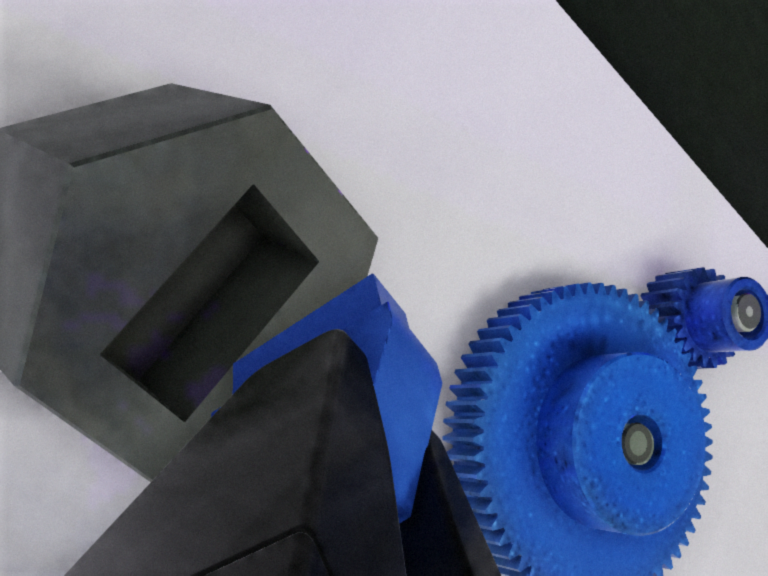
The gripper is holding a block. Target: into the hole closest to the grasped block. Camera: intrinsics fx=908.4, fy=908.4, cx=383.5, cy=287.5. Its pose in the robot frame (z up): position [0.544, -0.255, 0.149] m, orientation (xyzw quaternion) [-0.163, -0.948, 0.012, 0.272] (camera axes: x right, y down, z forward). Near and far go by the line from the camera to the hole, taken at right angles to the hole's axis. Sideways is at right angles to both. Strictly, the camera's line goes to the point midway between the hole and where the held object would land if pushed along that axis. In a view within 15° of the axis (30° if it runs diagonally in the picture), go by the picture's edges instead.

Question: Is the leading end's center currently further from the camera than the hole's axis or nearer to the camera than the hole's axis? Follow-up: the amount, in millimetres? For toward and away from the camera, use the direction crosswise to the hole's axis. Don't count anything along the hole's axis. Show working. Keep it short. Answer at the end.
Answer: Leading end at [319, 339], hole at [218, 304]
Gap along the axis ≈ 19.1 mm
Pushed straight in, it lands at [236, 292]
Its miss has a component of 8.6 px further from the camera
Scale that way ≈ 6.93 px/mm
Offset = 8.6 / 6.93 = 1.2 mm
Answer: 1.2 mm further

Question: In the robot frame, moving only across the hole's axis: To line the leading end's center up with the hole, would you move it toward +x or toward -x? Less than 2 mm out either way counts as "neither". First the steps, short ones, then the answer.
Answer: Move toward the bottom of the picture ≈ 2.4 mm, along [0.71, 0.65, -0.27]
Move further from the camera ≈ -1.2 mm, along [-0.70, 0.66, -0.27]
x: 2.4 × 0.71 + -1.2 × -0.7 = 2.5 mm
Answer: +x

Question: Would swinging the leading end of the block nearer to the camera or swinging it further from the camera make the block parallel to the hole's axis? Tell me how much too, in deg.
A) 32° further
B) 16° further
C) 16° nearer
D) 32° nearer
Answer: C

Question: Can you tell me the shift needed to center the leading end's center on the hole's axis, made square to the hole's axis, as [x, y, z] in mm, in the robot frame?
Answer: [2.6, 0.8, -0.3]

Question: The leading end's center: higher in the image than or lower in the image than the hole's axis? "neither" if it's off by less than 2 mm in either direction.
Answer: Higher

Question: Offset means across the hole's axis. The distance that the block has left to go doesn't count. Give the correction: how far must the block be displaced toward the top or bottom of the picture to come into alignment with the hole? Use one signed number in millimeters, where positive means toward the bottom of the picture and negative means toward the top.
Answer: +2.4 mm

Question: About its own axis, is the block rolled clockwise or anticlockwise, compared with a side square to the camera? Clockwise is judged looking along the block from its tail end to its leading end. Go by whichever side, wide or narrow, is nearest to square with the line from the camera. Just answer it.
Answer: Anticlockwise

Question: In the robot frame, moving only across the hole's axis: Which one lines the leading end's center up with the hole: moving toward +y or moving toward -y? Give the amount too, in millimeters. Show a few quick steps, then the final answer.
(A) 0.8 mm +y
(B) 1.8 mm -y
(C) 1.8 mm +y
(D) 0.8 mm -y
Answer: Move toward the bottom of the picture ≈ 2.4 mm, along [0.71, 0.65, -0.27]
Move further from the camera ≈ -1.2 mm, along [-0.70, 0.66, -0.27]
y: 2.4 × 0.65 + -1.2 × 0.66 = 0.8 mm
Answer: A

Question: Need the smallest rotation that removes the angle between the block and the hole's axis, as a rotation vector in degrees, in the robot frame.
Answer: [9, -28, 12]

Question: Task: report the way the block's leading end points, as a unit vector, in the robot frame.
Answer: [-0.50, -0.47, -0.73]

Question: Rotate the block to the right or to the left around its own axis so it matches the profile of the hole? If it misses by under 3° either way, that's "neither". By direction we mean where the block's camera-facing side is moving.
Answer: neither

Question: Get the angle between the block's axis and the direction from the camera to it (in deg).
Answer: 34

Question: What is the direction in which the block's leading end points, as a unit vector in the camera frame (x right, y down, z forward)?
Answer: [-0.12, -0.52, 0.85]
